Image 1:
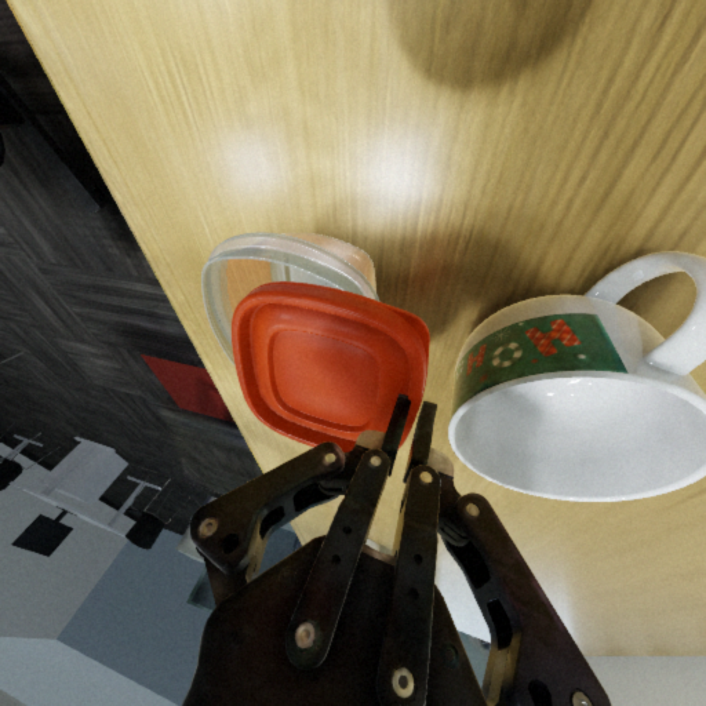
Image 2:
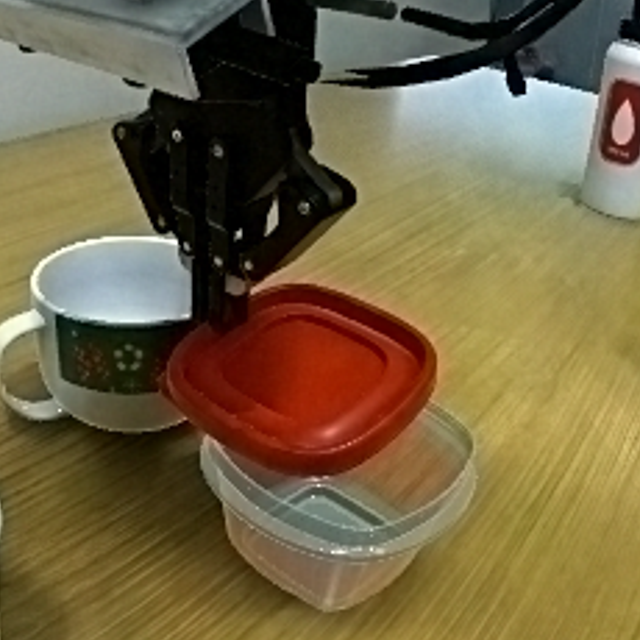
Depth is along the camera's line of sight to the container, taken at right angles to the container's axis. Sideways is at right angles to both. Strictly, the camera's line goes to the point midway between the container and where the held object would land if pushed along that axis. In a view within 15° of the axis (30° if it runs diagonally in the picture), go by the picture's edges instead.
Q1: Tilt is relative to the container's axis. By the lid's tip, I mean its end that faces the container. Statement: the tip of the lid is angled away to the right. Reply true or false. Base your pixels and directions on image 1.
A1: true
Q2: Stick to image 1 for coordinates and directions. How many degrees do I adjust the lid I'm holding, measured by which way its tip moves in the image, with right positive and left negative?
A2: -5°
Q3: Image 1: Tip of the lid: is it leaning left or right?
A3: Right.
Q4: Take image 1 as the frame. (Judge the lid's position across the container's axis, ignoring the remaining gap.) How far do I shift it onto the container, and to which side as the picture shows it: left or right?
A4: 33.8 mm to the left
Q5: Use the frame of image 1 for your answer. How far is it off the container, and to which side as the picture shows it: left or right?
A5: 33.8 mm to the right
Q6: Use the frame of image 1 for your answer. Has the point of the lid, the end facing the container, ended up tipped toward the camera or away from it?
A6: Away from it
